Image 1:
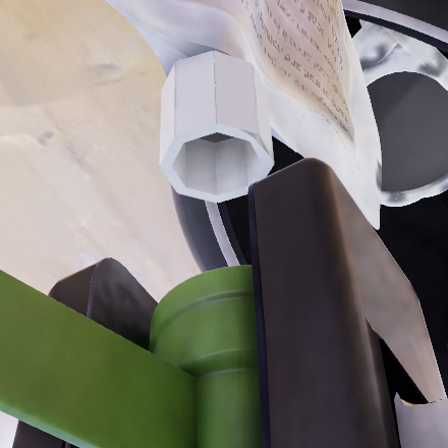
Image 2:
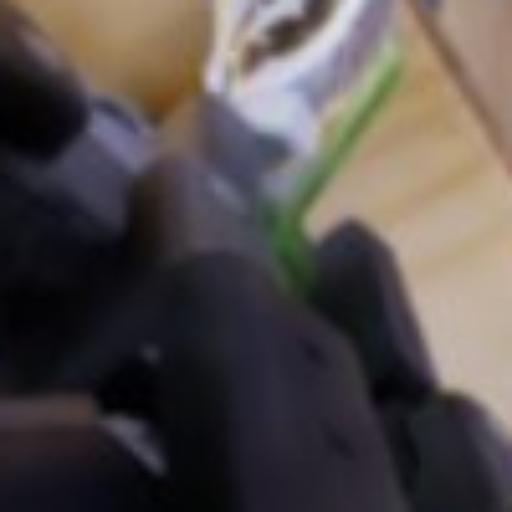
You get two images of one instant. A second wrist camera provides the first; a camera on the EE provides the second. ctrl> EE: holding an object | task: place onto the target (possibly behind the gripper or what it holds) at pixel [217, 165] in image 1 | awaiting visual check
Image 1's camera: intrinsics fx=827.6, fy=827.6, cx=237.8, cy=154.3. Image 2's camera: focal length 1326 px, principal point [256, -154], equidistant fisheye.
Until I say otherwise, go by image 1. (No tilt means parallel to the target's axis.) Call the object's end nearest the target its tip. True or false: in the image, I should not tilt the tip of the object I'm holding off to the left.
False

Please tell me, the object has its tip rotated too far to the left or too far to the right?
Too far to the right.

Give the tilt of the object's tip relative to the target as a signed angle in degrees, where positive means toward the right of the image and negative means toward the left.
+3.0°

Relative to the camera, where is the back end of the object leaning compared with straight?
Toward the camera

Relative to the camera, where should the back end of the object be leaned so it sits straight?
Away from the camera

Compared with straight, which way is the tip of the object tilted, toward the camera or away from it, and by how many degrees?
Away from the camera, 3.5°

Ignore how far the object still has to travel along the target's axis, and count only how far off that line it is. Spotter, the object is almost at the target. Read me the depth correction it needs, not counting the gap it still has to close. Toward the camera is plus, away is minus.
+1.4 mm

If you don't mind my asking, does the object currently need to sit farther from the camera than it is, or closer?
closer

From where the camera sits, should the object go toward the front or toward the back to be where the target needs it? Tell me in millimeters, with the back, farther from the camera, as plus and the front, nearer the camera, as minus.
-1.4 mm

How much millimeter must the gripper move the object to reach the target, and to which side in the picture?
2.1 mm to the left

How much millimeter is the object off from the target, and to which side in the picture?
2.1 mm to the right
